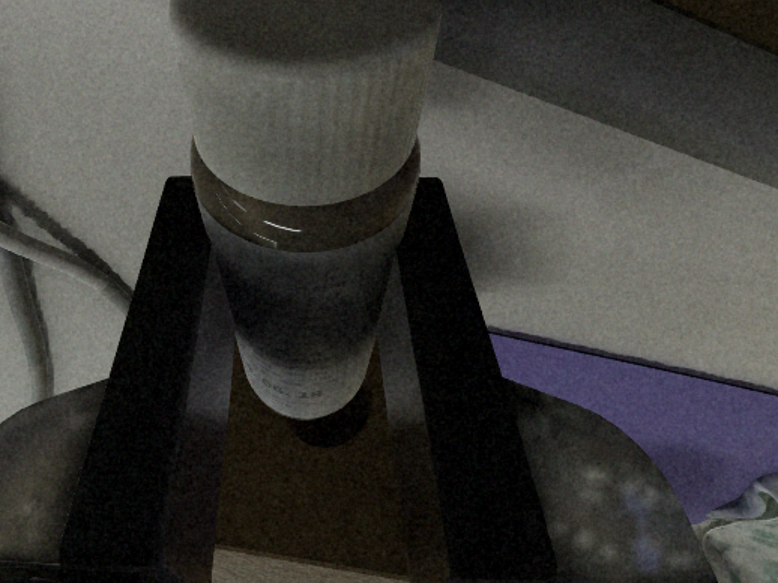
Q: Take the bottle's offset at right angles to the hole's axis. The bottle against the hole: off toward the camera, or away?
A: toward the camera

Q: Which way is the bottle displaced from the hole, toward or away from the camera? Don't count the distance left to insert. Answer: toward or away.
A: toward

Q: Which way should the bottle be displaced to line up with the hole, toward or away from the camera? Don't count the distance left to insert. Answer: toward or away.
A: away

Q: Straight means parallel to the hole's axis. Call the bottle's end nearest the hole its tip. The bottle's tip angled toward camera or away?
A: away

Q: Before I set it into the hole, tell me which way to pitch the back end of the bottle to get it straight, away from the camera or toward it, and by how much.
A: Away from the camera by 16.2°

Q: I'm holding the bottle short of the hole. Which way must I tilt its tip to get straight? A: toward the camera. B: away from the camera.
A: A

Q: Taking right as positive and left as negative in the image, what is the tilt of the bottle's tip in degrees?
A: -7.7°

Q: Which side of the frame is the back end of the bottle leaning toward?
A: Right
